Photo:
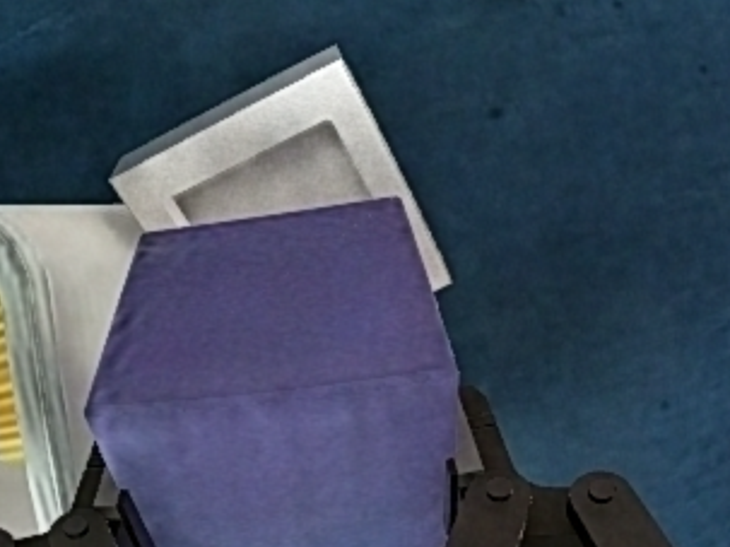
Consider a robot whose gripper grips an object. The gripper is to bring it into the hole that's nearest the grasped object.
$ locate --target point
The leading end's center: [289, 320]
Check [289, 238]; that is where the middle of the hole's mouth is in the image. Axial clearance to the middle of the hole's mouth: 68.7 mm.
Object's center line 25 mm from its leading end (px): [290, 378]
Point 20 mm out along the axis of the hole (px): [291, 265]
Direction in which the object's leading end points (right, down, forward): [0.03, -0.40, 0.92]
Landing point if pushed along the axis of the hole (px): [284, 211]
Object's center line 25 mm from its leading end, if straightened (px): [291, 377]

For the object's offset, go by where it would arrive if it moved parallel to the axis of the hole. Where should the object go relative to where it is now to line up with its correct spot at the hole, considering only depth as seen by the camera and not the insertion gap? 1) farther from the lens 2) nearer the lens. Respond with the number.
1

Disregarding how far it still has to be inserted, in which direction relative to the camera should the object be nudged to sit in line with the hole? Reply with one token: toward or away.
away

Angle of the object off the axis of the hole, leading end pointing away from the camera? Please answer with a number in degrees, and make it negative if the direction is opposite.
-1

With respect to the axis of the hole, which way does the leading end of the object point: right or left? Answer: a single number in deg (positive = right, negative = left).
0

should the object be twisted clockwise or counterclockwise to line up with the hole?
counterclockwise

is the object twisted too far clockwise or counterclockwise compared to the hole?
clockwise
